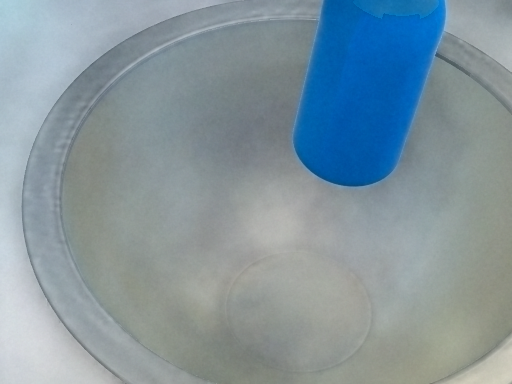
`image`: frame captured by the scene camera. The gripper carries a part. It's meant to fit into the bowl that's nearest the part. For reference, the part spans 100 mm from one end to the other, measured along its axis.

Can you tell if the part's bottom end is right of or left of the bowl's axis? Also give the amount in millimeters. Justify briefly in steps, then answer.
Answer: Leading end at (345, 148), bowl at (309, 186)
Gap along the axis ≈ 6.7 mm
Pushed straight in, it lands at (342, 163)
Its miss has a component of 29.7 px right
Scale that way ≈ 3.46 px/mm
Offset = 29.7 / 3.46 = 8.6 mm
=> right, 8.6 mm

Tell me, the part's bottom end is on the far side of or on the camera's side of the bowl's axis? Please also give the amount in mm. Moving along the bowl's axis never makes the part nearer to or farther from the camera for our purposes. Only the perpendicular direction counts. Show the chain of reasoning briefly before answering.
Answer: Leading end at (345, 148), bowl at (309, 186)
Gap along the axis ≈ 6.7 mm
Pushed straight in, it lands at (342, 163)
Its miss has a component of 26.4 px away from the camera
Scale that way ≈ 2.61 px/mm
Offset = 26.4 / 2.61 = 10.1 mm
=> far side, 10.1 mm

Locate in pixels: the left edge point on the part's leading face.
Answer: (292, 138)

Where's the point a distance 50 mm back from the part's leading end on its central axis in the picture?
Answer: (381, 21)

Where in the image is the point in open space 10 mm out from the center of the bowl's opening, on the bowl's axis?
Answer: (312, 163)

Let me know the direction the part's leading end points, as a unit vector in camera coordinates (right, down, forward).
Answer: [-0.13, 0.63, 0.77]

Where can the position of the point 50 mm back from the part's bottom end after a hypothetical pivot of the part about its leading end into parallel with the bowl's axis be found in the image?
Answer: (364, 19)
